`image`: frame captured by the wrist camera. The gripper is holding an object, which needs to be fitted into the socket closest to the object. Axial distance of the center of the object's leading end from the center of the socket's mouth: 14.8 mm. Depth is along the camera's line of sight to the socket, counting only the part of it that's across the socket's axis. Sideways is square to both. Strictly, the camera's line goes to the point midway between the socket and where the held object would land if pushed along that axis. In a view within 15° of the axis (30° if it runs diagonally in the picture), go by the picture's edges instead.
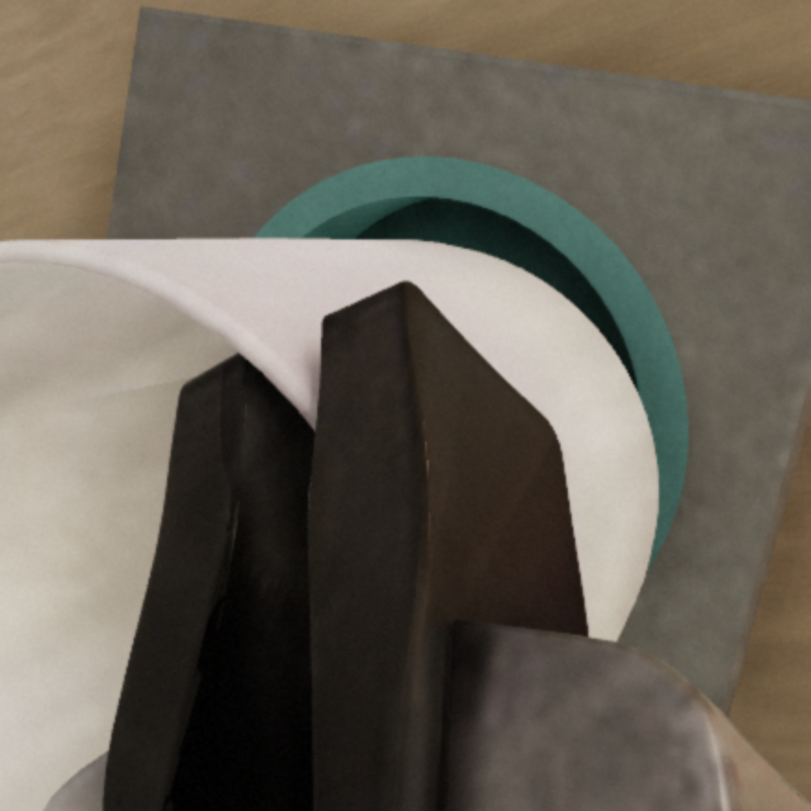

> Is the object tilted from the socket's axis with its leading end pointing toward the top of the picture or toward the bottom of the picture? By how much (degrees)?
0°
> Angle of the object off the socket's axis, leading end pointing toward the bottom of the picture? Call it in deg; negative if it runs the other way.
0
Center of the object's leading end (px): (422, 469)
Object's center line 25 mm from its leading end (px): (348, 515)
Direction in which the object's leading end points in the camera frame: [0.53, -0.07, 0.85]
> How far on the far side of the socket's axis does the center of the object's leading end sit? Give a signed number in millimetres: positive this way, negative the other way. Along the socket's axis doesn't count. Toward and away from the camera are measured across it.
-4.0
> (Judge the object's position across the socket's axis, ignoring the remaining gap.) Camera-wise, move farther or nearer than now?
Farther
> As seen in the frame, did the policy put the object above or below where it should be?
Below
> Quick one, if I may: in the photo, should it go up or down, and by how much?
Up, 7.3 mm
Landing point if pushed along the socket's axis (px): (458, 447)
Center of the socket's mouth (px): (413, 416)
